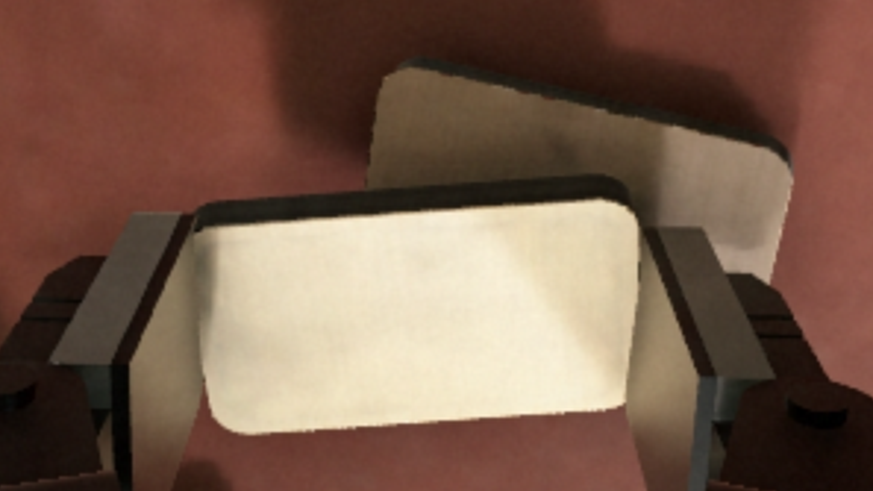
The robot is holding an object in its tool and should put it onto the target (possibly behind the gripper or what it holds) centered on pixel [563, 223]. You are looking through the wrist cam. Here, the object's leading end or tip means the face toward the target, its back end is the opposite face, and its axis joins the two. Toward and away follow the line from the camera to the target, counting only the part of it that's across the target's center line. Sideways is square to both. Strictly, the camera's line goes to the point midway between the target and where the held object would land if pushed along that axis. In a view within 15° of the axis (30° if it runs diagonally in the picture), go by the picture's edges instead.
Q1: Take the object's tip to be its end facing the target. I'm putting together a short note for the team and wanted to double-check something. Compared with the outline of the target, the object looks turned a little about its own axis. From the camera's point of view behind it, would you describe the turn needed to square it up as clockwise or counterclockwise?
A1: Clockwise
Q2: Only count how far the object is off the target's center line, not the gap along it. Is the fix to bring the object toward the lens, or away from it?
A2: Toward the lens, 11.2 mm.
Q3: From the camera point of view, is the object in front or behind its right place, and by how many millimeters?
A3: Behind, 11.2 mm
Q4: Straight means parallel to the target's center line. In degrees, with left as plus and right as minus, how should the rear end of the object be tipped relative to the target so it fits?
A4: +19.8°
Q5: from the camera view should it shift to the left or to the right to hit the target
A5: to the right
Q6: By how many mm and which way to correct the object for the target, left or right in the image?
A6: 9.8 mm right
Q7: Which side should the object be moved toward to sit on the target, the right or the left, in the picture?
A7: right
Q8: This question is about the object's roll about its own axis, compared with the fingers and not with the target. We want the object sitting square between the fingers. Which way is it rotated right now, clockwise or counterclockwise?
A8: Right now it's rotated counterclockwise, by 6.9°.
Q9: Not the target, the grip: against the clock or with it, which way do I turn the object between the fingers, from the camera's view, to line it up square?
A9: with
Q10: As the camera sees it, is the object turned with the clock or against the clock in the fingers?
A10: against
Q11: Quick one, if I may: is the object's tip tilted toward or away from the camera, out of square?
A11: Toward
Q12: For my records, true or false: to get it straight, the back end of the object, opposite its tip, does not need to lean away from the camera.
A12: True
